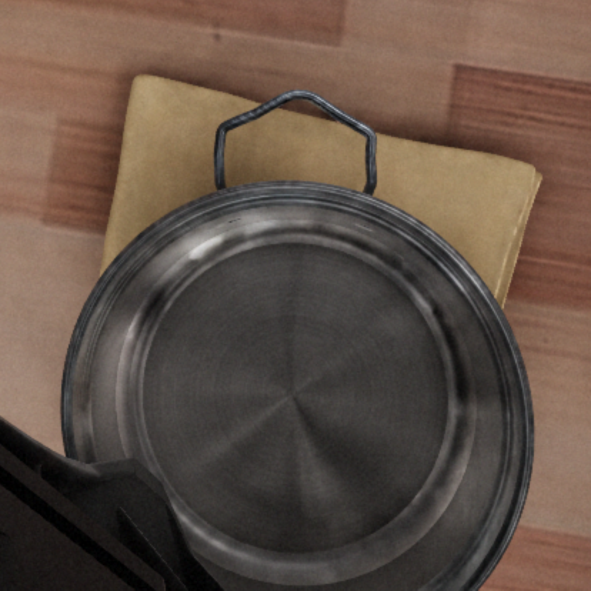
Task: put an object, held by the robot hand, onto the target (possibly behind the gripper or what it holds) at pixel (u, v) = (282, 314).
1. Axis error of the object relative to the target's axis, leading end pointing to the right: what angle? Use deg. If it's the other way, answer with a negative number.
+3
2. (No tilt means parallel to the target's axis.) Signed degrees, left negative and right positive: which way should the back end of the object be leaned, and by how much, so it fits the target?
+3°
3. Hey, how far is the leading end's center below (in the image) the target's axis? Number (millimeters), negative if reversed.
+19
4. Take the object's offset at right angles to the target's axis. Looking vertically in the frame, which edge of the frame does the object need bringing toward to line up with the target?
The top edge
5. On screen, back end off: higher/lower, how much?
Higher, 6°
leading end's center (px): (291,392)
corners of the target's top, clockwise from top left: (140,68), (537,166), (432,567), (41,458)
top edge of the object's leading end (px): (291,228)
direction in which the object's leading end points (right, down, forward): [0.10, 0.10, 0.99]
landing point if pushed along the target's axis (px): (290,386)
